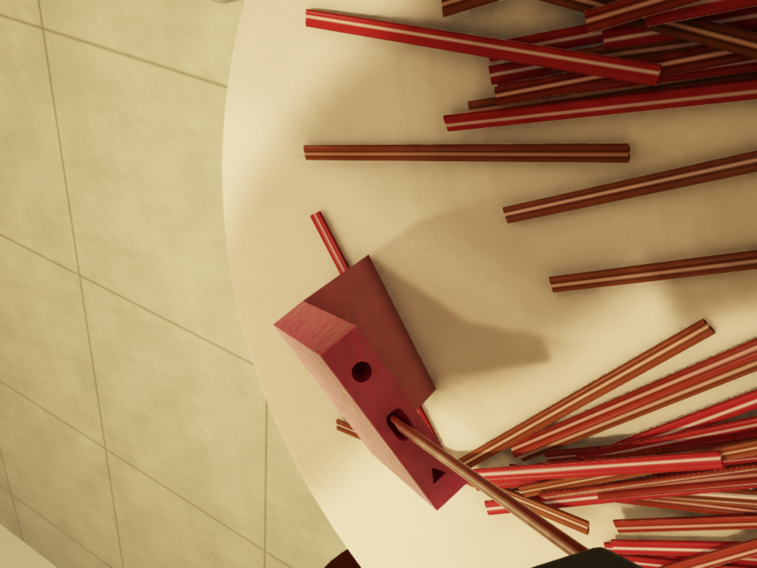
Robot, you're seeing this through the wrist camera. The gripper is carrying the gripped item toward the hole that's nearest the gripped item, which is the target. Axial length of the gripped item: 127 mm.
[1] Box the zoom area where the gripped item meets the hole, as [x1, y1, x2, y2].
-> [340, 360, 450, 470]
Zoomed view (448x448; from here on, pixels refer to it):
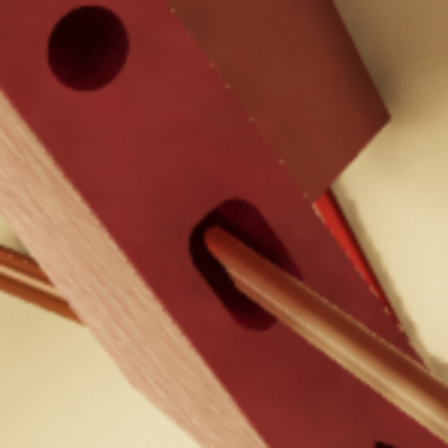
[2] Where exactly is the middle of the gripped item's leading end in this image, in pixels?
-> (232, 260)
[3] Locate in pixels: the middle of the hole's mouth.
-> (246, 265)
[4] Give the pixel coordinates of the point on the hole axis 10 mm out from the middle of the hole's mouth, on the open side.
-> (302, 304)
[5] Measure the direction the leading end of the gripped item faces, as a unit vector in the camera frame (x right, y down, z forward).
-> [-0.29, -0.04, 0.96]
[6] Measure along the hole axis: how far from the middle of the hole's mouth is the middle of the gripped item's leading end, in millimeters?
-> 7.4 mm
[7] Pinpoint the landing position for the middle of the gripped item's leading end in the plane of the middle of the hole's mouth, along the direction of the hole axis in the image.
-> (192, 232)
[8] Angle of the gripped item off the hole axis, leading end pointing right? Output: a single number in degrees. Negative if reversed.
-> 5.1
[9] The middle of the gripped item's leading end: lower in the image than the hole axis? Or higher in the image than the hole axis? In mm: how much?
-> 3.0 mm higher
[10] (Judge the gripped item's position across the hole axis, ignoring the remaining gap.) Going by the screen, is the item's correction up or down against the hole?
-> The correction is down on the screen.
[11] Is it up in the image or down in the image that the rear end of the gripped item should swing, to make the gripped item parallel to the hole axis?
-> Down
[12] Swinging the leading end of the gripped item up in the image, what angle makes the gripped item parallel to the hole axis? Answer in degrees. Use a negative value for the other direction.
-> 4.1
